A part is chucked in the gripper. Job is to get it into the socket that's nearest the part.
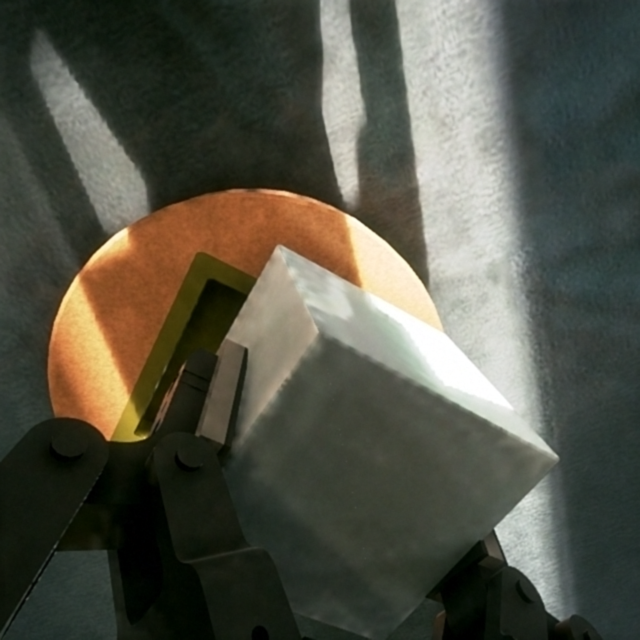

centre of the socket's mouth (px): (255, 397)
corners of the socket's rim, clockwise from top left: (208, 275), (379, 359), (293, 497), (133, 434)
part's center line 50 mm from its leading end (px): (332, 464)
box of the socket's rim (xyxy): [133, 275, 379, 497]
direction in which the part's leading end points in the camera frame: [-0.10, -0.40, 0.91]
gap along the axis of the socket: 13 mm
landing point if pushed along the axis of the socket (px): (313, 355)
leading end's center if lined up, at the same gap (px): (252, 414)
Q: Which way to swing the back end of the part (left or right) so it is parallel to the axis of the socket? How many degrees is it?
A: left, 2°
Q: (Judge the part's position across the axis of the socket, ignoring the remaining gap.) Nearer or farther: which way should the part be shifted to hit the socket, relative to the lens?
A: Farther
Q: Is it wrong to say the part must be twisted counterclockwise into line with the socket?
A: No
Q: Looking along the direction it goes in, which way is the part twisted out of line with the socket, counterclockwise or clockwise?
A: It's twisted 2° clockwise out of line.
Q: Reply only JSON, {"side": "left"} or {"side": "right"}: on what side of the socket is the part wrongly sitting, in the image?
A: {"side": "right"}
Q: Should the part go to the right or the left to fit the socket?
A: It should go to the left.
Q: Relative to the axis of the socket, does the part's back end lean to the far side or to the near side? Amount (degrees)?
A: far side, 4°
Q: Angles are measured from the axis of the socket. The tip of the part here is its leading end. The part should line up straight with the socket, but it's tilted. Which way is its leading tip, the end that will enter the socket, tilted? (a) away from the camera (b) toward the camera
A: b
